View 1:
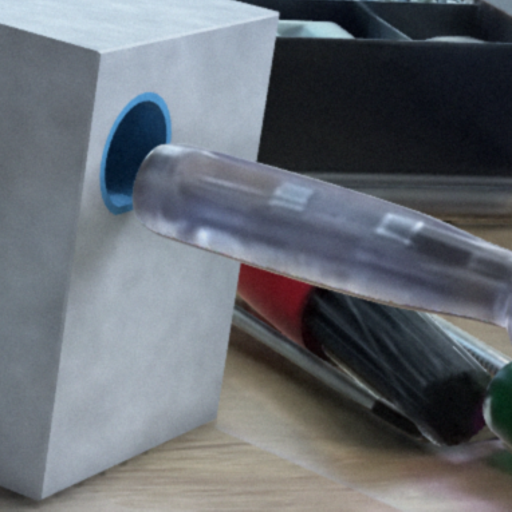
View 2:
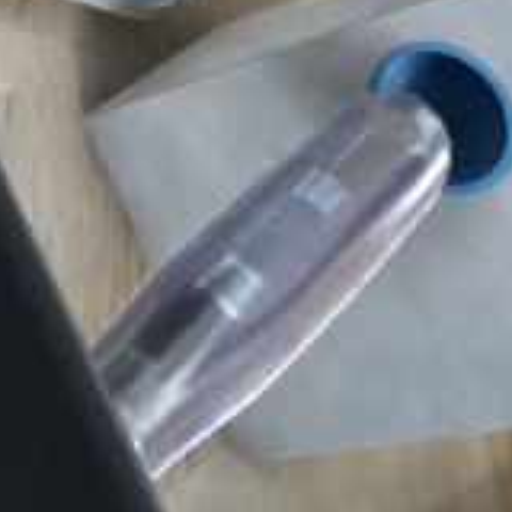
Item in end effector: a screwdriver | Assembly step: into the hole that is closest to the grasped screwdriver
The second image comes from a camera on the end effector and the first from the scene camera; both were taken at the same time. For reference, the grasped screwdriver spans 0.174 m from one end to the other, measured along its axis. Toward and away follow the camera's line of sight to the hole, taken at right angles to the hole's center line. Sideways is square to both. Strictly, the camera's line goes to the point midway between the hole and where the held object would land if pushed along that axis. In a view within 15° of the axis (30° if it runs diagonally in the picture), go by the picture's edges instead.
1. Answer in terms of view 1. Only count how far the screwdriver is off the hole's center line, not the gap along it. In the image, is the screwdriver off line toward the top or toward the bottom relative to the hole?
Toward the bottom

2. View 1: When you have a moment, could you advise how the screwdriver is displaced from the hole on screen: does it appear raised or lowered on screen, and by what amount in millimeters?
Lowered, 4.0 mm

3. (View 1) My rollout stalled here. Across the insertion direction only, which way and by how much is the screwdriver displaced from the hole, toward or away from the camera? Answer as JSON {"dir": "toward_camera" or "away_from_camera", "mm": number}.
{"dir": "away_from_camera", "mm": 1.3}
